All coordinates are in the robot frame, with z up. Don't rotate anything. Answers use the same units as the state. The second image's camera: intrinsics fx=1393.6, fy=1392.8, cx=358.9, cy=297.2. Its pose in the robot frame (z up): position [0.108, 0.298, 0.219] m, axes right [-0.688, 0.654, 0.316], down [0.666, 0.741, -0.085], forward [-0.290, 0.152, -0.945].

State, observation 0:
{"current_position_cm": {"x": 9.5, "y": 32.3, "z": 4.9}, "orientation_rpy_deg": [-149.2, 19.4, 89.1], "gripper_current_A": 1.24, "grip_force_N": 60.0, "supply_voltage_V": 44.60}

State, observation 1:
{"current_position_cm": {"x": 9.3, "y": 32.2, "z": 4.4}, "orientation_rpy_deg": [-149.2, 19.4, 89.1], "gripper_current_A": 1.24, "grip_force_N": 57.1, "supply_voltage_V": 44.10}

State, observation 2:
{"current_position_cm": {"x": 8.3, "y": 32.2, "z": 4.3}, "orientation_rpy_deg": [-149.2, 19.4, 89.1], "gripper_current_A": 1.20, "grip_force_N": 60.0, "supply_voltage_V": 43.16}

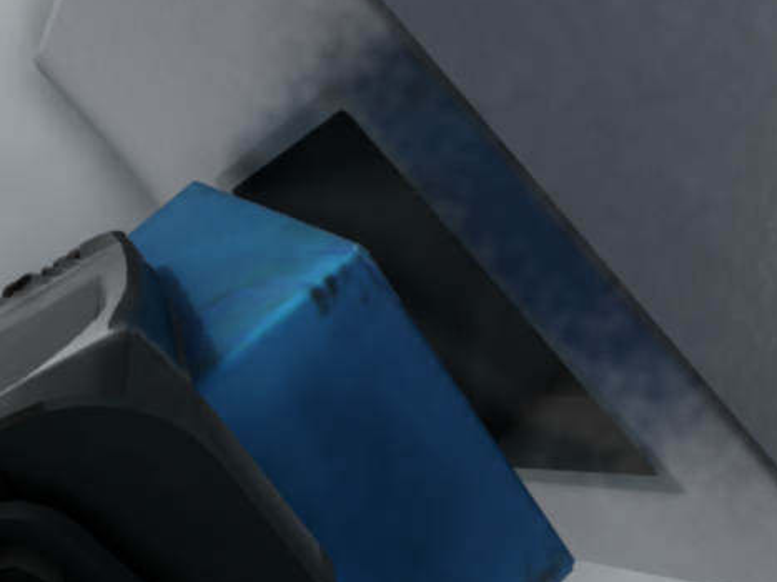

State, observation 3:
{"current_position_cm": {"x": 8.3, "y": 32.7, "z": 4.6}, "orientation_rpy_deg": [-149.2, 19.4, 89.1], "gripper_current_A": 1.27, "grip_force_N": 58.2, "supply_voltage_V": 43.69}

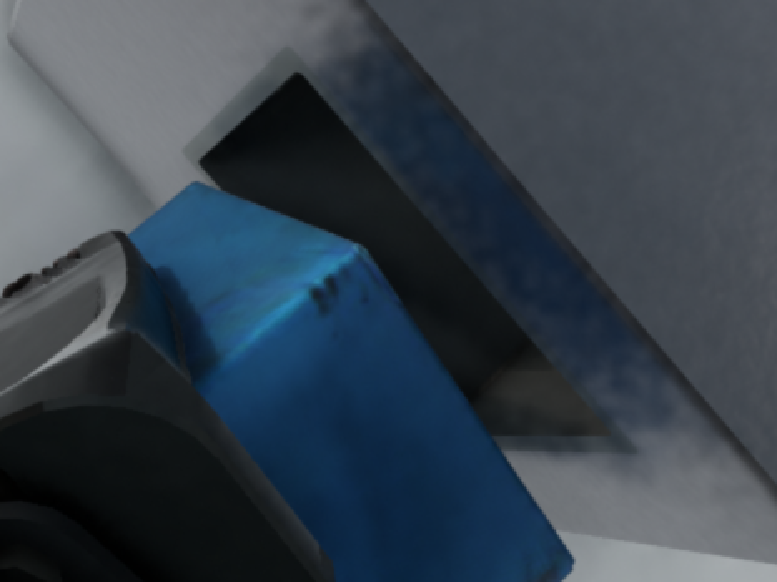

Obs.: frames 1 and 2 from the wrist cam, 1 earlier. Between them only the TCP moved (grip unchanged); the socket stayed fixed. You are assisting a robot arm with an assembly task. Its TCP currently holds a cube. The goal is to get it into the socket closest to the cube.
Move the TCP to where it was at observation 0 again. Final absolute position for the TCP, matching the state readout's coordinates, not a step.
{"x": 9.5, "y": 32.3, "z": 4.9}
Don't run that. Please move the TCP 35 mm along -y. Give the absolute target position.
{"x": 8.3, "y": 29.2, "z": 4.6}
